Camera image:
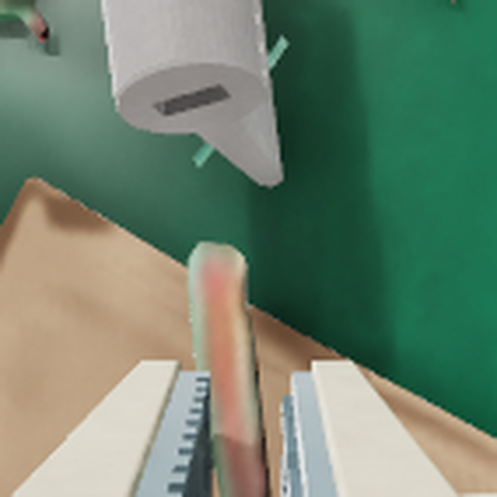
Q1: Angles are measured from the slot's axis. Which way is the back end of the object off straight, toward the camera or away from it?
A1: Toward the camera, by 15°.
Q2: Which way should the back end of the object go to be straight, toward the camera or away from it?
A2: Away from the camera, by 15°.
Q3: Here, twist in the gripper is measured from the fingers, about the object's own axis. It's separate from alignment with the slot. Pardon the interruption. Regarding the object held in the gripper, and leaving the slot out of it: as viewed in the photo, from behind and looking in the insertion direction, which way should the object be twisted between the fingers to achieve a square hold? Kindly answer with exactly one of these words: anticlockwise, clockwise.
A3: clockwise
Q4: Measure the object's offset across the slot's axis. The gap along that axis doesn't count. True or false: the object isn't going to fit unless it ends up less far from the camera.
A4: False
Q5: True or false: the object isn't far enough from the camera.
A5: True
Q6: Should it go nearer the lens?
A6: No
